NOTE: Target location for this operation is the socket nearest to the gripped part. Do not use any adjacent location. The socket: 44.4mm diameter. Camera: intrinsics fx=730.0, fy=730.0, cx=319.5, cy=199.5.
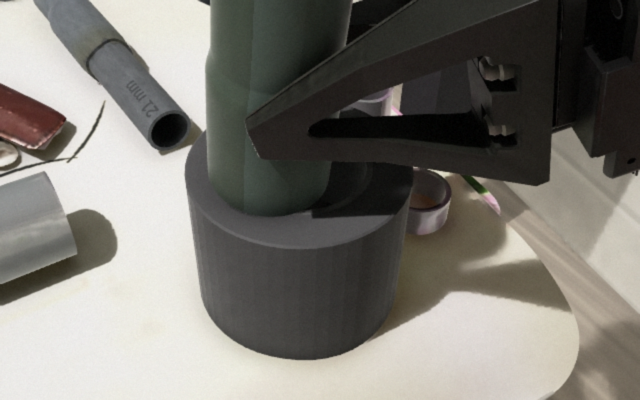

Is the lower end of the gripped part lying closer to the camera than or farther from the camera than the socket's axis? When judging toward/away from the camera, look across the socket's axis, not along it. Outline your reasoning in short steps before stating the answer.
Leading end at [268, 170], socket at [299, 163]
Gap along the axis ≈ 2.7 mm
Pushed straight in, it lands at [269, 176]
Its miss has a component of 12.5 px closer to the camera
Scale that way ≈ 2.02 px/mm
Offset = 12.5 / 2.02 = 6.2 mm
So: closer

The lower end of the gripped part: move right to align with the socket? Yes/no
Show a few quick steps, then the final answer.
Leading end at [268, 170], socket at [299, 163]
Gap along the axis ≈ 2.7 mm
Pushed straight in, it lands at [269, 176]
Its miss has a component of 30.6 px left
Scale that way ≈ 3.06 px/mm
Offset = 30.6 / 3.06 = 10.0 mm
So: yes

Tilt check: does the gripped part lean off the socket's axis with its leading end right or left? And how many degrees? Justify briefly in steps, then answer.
Leading end at [268, 170]
50 mm back along its center line: [277, 47]
If it were straight, that would be at [264, 32]
The difference has a component of 12.7 px right
At about 3.7 px/mm, that's 12.7 / 3.7 = 3.4 mm
Its rear end leans asin(3.4 / 50) = 4° that way, so its leading end points left
So: 4° left

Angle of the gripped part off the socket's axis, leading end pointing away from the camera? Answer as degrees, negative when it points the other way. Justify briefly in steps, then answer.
If it were straight, the gripped part would be seen about 49° from end-on
It's seen about 41° from end-on
Its rear end leans 49 - 41 = 8° closer to the camera, so its leading end points farther from the camera
So: 8
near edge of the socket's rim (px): [301, 210]
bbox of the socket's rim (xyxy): [232, 123, 366, 209]
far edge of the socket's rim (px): [298, 122]
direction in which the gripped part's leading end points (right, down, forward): [-0.10, 0.63, 0.77]
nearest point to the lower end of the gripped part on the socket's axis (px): [299, 157]
